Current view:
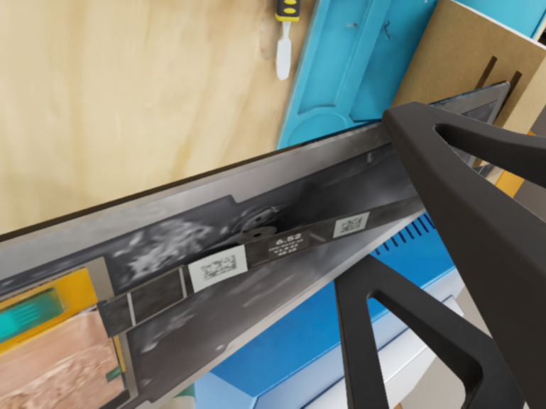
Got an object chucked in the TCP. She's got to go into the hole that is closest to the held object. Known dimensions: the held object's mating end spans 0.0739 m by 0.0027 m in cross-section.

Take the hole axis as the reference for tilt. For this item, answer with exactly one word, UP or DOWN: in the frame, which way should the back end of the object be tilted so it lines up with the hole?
UP

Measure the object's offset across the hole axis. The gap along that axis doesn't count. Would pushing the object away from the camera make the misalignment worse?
No

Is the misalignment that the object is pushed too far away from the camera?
No

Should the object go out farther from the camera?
Yes

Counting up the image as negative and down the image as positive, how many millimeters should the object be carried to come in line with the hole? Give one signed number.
-4.9 mm

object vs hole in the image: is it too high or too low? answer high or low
low

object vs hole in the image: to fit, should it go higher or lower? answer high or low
high
